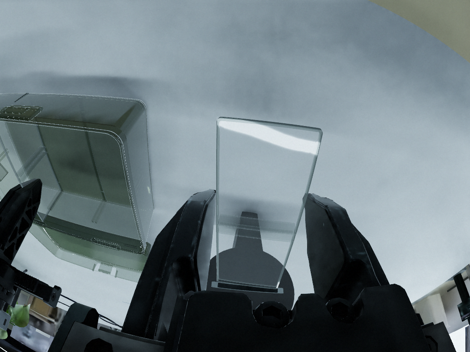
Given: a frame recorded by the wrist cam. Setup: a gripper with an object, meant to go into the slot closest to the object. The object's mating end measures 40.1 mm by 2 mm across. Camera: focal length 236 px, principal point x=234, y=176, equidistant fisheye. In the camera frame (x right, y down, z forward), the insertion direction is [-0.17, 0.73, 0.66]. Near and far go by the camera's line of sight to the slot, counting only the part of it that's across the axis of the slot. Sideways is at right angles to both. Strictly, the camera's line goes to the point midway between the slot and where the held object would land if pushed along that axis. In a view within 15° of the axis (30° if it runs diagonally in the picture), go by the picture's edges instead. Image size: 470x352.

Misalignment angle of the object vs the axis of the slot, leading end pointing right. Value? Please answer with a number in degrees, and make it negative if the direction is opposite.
11.1
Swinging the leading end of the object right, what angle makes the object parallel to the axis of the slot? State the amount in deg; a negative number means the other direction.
-11.1
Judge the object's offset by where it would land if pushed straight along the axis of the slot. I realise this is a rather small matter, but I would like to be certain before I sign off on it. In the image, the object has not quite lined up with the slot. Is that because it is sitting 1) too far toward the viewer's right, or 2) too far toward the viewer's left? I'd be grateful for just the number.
2
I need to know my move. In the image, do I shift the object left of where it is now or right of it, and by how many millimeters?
Right of it, 2 mm
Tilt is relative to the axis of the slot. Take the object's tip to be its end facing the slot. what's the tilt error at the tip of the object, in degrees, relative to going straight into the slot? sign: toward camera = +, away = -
+4.4°
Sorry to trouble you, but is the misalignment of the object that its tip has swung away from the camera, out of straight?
No
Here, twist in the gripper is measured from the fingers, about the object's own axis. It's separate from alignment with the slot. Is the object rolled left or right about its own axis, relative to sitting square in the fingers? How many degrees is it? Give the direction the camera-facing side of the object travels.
5.1° left
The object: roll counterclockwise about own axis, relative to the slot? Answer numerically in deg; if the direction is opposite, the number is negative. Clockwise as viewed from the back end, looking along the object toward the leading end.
-6.6
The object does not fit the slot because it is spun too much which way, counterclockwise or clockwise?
clockwise
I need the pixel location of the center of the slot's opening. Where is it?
x=248, y=288
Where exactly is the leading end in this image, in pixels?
x=247, y=284
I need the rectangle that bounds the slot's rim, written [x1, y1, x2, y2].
[217, 282, 277, 292]
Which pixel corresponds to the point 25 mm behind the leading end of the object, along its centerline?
x=250, y=263
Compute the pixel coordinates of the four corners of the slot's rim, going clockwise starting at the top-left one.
x=218, y=282, x=277, y=288, x=277, y=292, x=217, y=287
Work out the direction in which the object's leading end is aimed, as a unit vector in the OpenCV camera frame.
[-0.05, 0.84, 0.54]
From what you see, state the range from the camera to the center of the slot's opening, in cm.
16.6 cm
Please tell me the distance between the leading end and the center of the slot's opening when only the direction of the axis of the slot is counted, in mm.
5
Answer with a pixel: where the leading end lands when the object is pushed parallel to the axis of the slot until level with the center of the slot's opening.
x=245, y=287
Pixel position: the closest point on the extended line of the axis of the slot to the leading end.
x=250, y=285
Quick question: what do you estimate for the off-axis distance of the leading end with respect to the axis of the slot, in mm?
2
